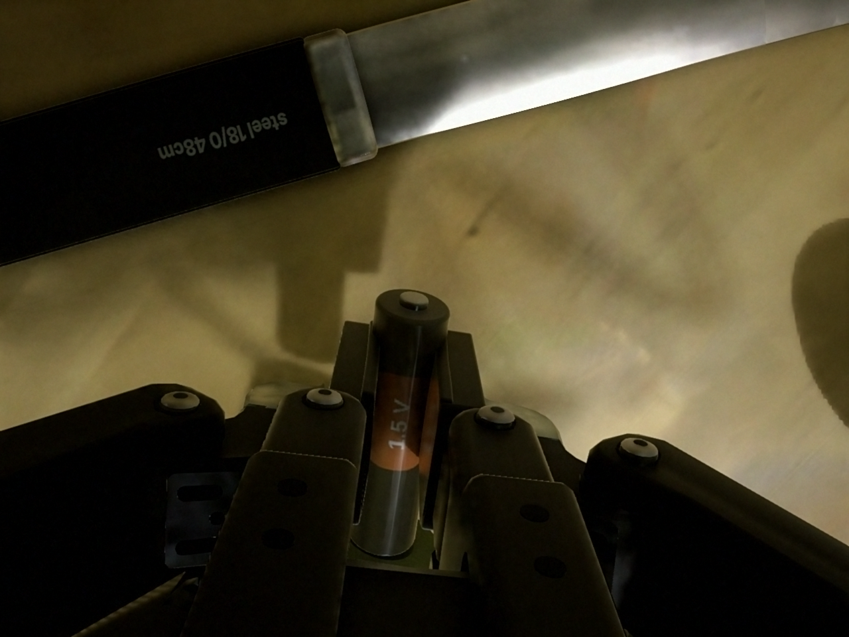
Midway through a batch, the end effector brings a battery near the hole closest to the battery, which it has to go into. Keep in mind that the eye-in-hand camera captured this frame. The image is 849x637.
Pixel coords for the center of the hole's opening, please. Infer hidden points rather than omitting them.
(377, 535)

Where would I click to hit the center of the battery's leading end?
(380, 535)

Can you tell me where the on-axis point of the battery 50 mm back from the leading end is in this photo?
(420, 305)

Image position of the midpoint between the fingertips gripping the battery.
(401, 378)

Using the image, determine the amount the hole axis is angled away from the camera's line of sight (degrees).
59°

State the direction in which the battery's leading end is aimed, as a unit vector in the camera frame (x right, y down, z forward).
[-0.16, 0.90, 0.41]

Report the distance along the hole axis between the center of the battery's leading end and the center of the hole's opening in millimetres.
4.8 mm

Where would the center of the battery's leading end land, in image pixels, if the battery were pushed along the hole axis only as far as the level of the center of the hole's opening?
(373, 555)

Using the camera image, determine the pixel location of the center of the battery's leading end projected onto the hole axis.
(384, 515)

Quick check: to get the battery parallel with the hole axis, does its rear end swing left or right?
Right

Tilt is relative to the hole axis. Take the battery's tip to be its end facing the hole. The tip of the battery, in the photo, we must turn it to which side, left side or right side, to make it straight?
left

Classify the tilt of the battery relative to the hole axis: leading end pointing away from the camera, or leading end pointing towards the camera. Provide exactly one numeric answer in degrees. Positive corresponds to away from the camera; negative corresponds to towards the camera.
8

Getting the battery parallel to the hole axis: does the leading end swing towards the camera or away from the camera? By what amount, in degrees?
Towards, 8°

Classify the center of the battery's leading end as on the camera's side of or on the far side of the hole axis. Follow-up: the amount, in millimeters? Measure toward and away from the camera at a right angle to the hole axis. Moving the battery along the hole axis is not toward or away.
Camera's side, 7.7 mm

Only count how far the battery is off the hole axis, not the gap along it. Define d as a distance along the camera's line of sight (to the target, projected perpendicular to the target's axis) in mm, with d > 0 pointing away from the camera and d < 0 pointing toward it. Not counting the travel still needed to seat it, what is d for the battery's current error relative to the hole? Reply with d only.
-7.7
